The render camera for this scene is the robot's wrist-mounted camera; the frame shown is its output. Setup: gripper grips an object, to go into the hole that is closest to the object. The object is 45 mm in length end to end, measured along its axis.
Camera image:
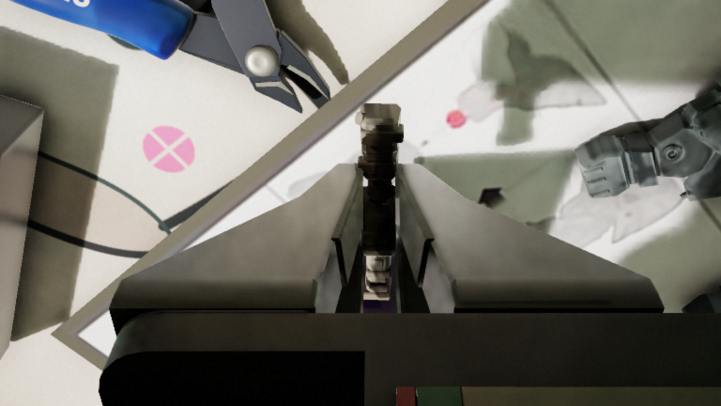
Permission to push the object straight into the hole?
No. Tilt the object's back end 5° to the left and 13° toward the viewer, pivoting on its leading end. Shift the object 2.4 mm to the left and 0.7 mm away from the viewer. Then slide it straight in.
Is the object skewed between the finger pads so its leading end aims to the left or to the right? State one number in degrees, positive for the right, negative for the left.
0
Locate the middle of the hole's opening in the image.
[365, 294]
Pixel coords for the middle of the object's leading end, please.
[376, 290]
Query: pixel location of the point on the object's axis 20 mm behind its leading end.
[377, 218]
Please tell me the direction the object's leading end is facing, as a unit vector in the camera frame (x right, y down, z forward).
[0.01, 0.81, 0.59]
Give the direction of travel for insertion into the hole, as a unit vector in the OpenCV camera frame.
[0.07, 0.65, 0.76]
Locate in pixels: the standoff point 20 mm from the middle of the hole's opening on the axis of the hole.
[359, 239]
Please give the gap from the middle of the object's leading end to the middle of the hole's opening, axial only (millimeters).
2.1
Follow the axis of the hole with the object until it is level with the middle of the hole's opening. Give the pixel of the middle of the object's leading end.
[376, 295]
